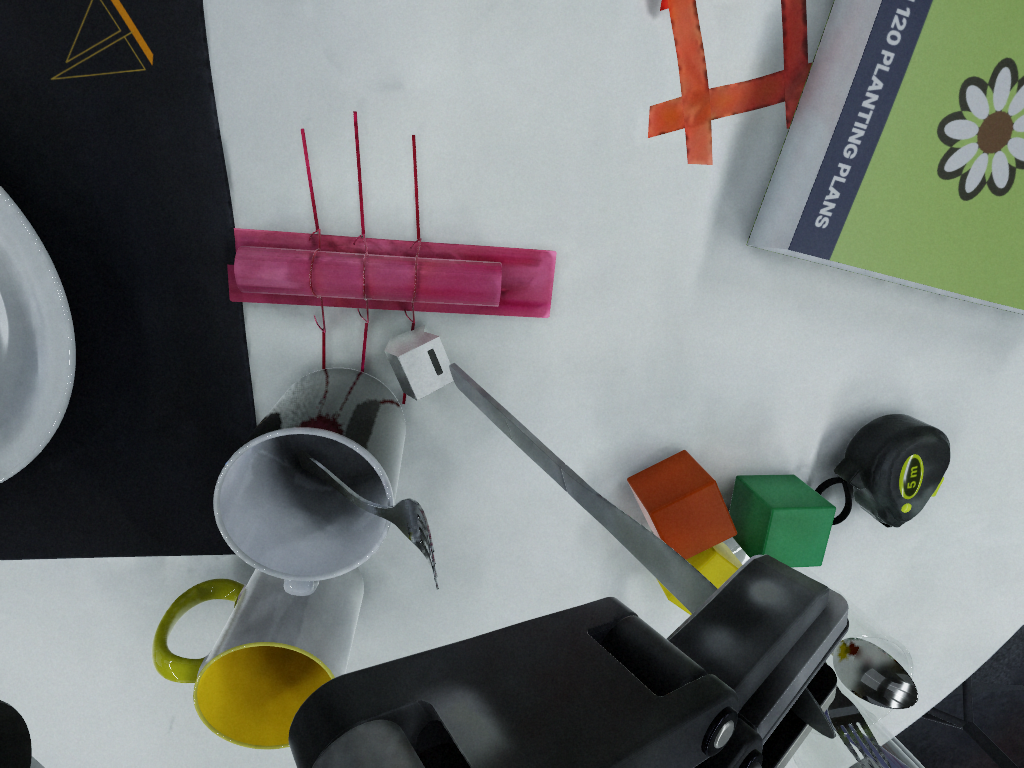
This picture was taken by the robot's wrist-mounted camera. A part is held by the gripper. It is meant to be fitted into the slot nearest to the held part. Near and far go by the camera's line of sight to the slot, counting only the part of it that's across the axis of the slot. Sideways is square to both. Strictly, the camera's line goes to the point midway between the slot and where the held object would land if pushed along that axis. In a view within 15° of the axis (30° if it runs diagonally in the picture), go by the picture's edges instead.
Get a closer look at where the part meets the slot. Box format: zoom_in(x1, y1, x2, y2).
zoom_in(370, 330, 510, 470)
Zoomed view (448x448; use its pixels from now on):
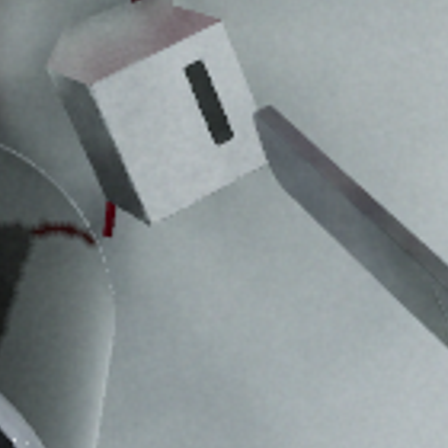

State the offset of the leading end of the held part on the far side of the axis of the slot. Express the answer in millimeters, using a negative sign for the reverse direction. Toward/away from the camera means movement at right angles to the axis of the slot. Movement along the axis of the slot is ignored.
-1

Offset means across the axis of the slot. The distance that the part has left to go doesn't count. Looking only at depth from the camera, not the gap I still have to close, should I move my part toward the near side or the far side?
Toward the far side.

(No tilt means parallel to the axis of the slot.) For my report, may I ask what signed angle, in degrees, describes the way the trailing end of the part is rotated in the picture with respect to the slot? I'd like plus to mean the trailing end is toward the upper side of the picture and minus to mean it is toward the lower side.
-9.2°

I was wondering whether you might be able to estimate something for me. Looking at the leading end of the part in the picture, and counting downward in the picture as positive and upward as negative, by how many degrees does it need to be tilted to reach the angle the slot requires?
+9.2°

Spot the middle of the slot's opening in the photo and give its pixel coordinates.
[209, 103]

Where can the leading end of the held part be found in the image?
[269, 140]

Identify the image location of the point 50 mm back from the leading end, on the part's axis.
[392, 253]

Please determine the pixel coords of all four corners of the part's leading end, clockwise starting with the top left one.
[248, 111], [266, 103], [289, 167], [272, 175]

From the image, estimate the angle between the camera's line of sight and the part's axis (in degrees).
28.4°

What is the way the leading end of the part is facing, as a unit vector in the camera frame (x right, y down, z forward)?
[-0.44, -0.34, 0.83]

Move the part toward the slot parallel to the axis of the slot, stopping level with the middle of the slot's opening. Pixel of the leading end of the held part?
[200, 110]

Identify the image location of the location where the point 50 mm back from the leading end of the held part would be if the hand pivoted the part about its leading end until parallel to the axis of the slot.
[412, 201]
